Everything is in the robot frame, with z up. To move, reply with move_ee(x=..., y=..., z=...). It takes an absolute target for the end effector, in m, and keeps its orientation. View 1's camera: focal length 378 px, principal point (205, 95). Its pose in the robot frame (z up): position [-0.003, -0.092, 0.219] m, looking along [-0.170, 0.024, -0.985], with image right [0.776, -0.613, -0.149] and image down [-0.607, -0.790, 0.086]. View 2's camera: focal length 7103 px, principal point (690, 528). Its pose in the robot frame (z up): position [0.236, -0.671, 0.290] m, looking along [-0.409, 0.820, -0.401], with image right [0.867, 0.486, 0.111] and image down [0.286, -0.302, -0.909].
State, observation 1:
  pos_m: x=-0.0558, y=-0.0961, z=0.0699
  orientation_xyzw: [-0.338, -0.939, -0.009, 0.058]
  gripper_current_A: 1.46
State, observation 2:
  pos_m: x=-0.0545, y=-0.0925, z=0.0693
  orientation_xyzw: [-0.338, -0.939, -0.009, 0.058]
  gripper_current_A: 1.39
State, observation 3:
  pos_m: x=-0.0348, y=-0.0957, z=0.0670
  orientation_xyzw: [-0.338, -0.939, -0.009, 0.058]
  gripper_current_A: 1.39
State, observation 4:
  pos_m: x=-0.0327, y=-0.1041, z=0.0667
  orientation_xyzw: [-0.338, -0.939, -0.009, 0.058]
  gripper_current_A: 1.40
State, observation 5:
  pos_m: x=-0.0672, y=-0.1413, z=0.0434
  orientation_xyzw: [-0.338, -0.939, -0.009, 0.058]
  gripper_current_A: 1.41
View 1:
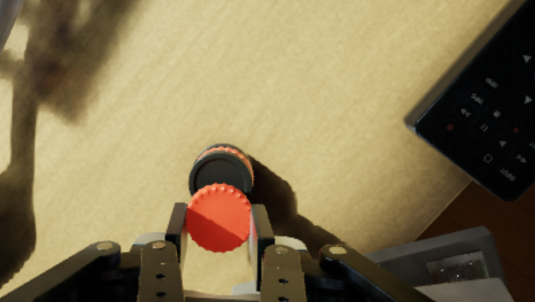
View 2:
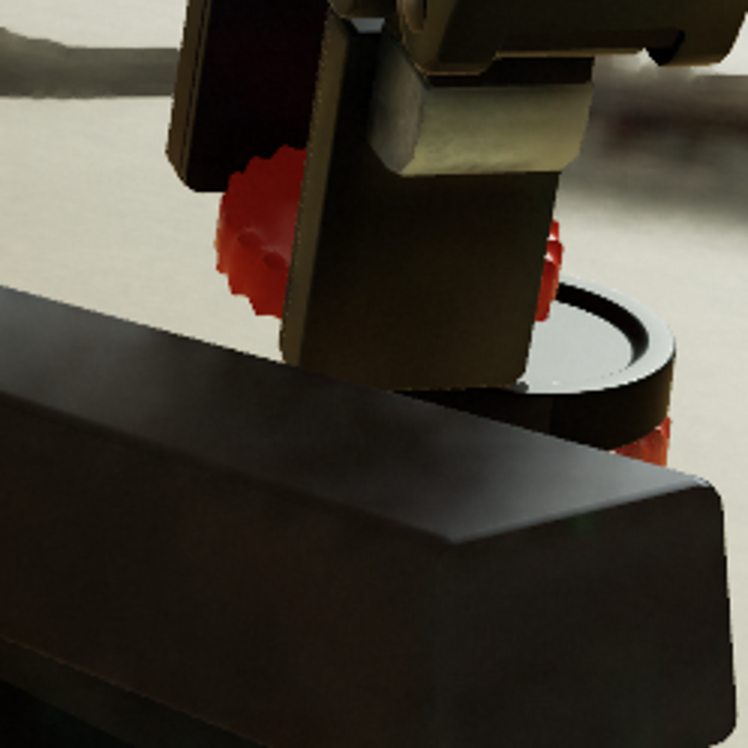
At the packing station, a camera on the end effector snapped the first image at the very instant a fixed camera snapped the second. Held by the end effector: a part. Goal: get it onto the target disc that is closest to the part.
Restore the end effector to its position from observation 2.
move_ee(x=-0.0545, y=-0.0925, z=0.0693)
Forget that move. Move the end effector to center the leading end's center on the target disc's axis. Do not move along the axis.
move_ee(x=-0.0594, y=-0.1308, z=0.0434)
